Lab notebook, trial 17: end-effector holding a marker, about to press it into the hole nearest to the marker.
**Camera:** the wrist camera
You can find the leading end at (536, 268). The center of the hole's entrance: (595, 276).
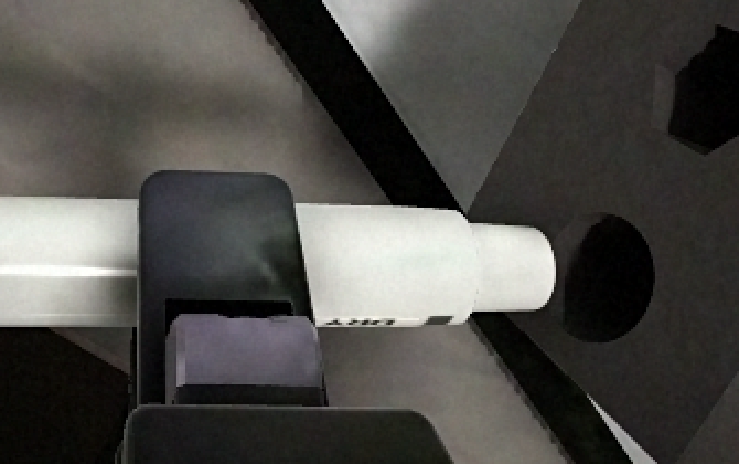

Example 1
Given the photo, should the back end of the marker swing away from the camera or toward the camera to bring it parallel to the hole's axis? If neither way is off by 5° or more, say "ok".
toward
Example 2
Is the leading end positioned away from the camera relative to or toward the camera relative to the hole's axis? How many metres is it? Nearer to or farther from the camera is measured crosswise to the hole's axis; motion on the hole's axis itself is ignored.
0.000 m
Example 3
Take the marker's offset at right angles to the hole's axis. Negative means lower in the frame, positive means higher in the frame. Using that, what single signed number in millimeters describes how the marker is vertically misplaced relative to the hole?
-1 mm
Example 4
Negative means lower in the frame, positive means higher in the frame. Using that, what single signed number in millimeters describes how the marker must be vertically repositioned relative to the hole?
+1 mm
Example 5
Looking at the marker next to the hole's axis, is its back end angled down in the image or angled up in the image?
down
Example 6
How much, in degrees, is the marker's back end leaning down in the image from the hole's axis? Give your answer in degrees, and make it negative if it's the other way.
11
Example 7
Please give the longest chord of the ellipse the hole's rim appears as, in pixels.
131 px
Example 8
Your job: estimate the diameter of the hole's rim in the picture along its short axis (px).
111 px
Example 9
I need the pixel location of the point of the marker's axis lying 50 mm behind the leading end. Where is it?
(230, 264)
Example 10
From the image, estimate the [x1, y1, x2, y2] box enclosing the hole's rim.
[542, 212, 654, 343]
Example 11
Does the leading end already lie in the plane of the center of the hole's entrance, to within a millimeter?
no
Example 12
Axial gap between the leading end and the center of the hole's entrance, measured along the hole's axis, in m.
0.014 m
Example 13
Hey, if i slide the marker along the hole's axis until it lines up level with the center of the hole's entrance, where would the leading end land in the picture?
(595, 281)
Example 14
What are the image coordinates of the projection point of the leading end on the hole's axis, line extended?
(536, 262)
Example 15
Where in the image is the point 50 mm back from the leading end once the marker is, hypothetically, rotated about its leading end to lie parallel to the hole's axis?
(274, 207)
